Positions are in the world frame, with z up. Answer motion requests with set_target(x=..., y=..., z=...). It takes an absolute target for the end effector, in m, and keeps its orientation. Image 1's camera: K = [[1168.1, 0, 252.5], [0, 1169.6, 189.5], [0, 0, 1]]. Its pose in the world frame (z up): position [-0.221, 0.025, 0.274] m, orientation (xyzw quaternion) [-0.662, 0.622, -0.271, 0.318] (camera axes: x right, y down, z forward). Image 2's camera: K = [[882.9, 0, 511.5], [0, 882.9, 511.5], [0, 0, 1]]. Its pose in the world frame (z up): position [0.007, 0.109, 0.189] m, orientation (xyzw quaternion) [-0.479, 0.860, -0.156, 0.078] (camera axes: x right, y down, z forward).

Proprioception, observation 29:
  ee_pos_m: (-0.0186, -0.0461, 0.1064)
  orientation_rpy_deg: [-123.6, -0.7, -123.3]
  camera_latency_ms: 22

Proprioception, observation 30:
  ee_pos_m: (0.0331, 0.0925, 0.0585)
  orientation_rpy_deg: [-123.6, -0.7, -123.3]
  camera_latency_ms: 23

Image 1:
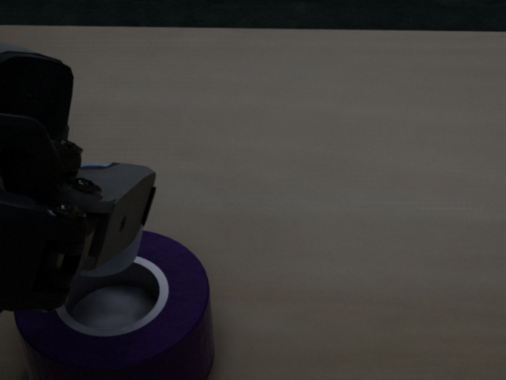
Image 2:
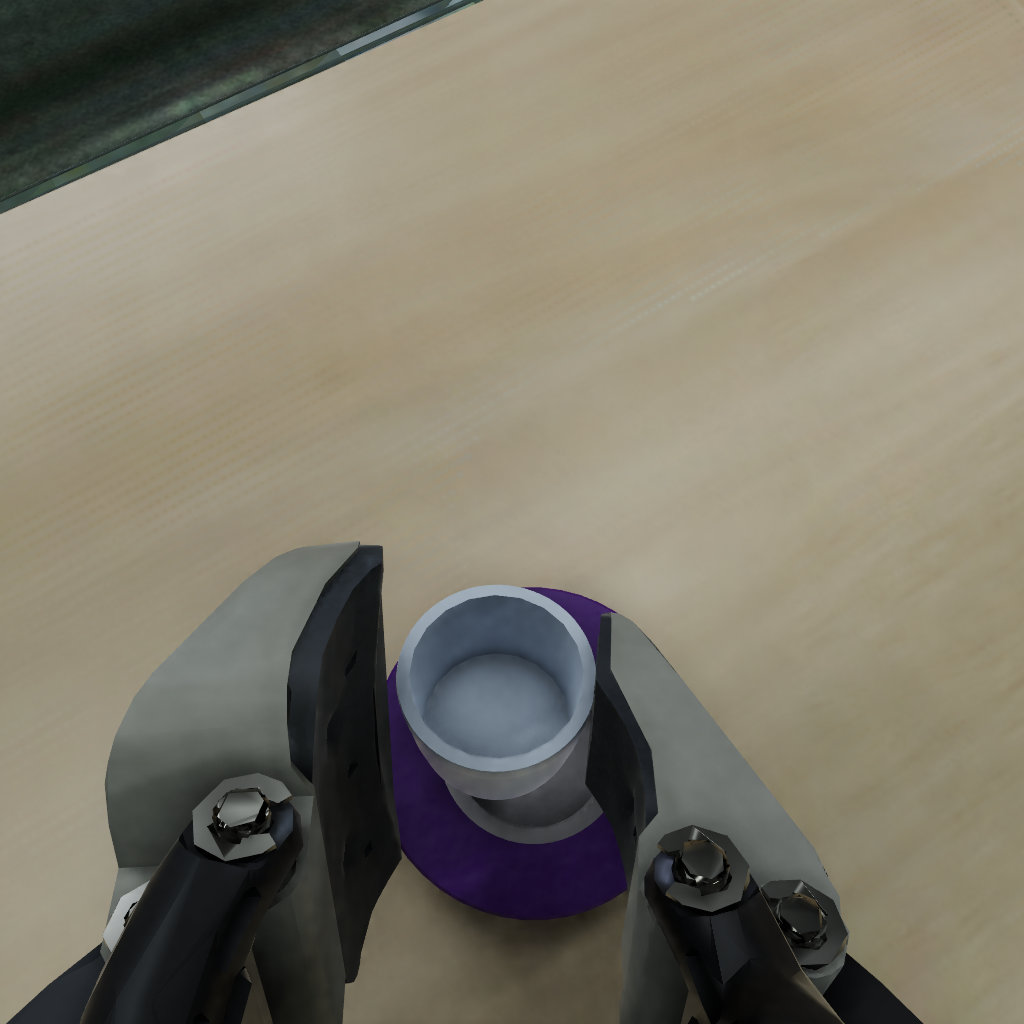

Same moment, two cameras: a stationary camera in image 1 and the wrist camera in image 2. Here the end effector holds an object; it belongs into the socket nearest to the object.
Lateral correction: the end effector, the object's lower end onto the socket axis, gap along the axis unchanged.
set_target(x=0.0284, y=0.0879, z=0.0585)

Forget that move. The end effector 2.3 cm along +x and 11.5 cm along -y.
set_target(x=0.0561, y=-0.0225, z=0.0585)
